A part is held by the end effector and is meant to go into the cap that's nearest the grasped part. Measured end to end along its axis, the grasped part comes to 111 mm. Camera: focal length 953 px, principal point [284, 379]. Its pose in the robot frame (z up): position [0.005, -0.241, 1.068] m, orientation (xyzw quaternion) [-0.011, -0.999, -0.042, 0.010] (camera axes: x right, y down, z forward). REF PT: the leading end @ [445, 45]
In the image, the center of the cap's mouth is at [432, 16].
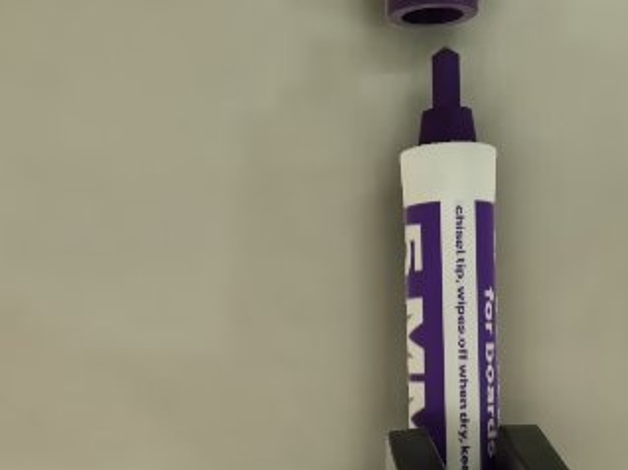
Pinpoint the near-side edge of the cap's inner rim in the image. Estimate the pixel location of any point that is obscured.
[432, 7]
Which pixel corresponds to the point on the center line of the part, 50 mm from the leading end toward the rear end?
[451, 322]
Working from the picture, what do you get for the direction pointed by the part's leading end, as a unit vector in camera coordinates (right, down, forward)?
[-0.03, -1.00, -0.02]
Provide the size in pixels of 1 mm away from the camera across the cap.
1.5
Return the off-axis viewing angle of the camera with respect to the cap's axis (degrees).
75.1°
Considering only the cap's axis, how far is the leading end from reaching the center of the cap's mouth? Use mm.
5.7 mm
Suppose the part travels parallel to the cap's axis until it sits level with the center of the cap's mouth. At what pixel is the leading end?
[445, 12]
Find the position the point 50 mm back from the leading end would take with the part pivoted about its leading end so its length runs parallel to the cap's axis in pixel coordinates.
[446, 322]
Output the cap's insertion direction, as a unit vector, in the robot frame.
[0.00, -1.00, 0.01]
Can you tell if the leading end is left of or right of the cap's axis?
Right
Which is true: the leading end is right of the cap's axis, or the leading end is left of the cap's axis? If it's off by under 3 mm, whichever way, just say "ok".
ok
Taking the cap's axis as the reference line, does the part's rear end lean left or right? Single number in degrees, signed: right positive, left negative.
+1.1
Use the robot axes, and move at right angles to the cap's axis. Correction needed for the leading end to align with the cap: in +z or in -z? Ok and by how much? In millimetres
-z, 1.9 mm
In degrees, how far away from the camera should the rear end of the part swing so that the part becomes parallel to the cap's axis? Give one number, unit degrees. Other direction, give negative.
+4.1
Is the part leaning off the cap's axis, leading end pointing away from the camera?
Yes
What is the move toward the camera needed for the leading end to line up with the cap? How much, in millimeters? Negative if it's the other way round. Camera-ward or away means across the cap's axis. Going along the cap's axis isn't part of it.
-1.5
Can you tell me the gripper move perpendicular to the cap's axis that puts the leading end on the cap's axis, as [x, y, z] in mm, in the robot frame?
[2.0, 0.0, -1.9]
